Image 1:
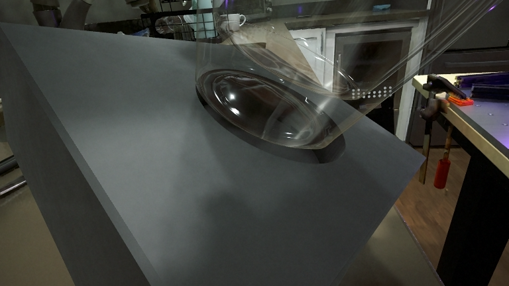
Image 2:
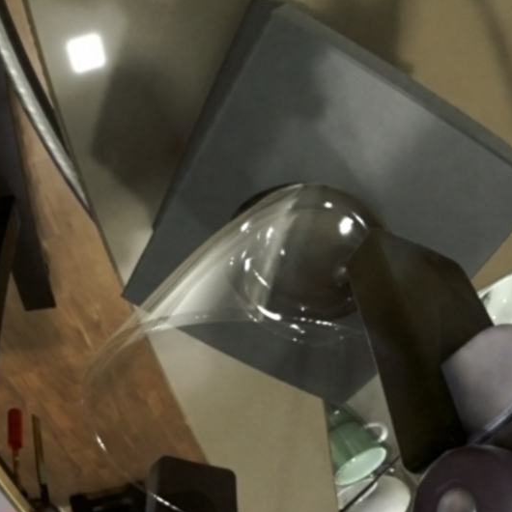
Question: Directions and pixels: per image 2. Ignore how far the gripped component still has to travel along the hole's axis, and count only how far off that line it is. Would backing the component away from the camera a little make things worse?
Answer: No

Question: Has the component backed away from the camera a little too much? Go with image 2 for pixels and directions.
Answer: No

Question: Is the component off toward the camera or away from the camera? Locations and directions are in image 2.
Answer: toward the camera

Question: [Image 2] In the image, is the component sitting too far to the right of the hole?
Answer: Yes

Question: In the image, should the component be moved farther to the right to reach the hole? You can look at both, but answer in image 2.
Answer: No

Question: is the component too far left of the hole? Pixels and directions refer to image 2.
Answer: no
